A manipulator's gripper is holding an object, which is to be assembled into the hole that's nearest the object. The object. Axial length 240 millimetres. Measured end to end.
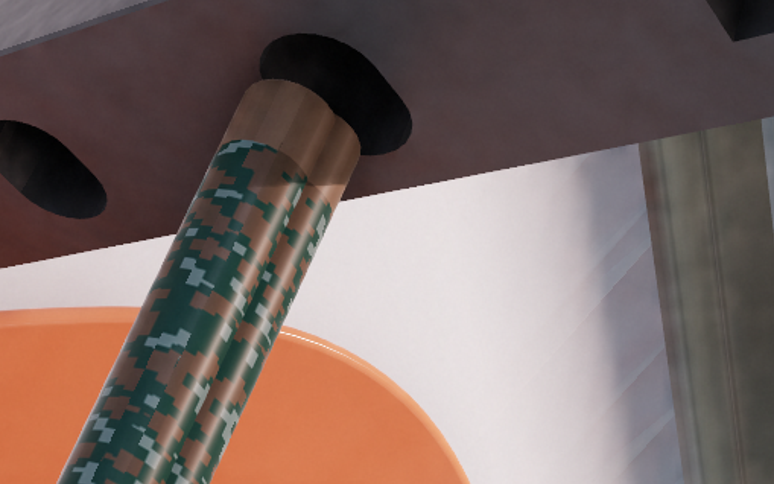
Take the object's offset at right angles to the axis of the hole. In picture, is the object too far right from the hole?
No

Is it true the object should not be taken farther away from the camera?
Yes

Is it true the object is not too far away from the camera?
No
